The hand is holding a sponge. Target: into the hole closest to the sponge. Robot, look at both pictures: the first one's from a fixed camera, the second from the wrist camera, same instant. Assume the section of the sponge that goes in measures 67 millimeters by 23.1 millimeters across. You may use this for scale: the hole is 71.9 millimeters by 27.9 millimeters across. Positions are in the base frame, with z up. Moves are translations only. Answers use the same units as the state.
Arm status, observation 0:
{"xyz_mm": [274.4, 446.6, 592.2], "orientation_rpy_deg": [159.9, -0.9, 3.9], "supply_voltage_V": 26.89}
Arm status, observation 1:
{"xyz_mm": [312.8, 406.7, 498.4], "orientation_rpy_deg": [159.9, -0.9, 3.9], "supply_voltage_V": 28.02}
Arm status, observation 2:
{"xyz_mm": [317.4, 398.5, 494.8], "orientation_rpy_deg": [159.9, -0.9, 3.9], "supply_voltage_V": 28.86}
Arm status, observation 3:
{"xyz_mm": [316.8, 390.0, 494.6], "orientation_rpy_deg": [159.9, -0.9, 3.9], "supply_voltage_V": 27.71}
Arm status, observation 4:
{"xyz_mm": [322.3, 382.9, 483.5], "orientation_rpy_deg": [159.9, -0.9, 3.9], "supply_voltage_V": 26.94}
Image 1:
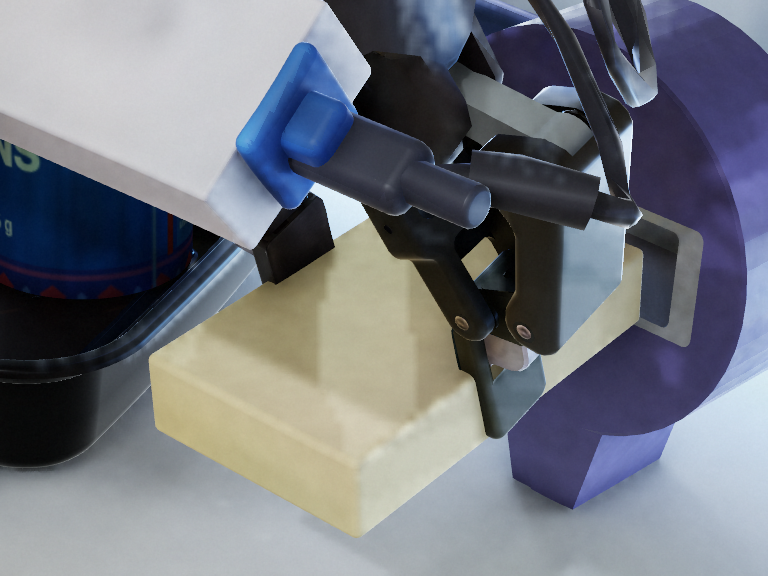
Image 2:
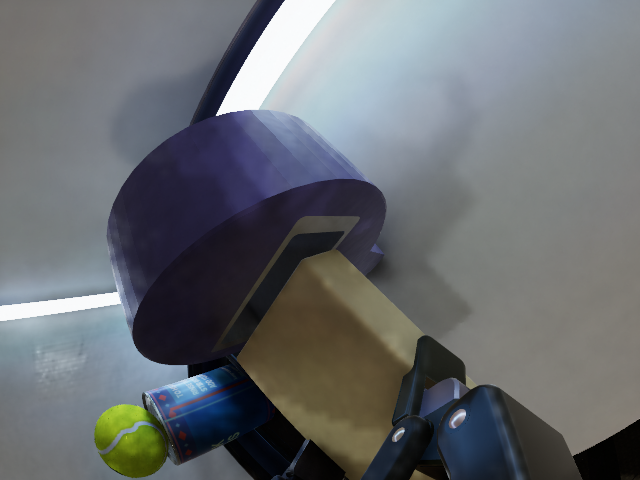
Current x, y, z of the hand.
[322.3, 382.9, 483.5]
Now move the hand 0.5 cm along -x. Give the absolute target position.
[317.3, 382.9, 483.5]
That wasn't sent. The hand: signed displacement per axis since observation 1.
[9.5, -23.8, -14.9]
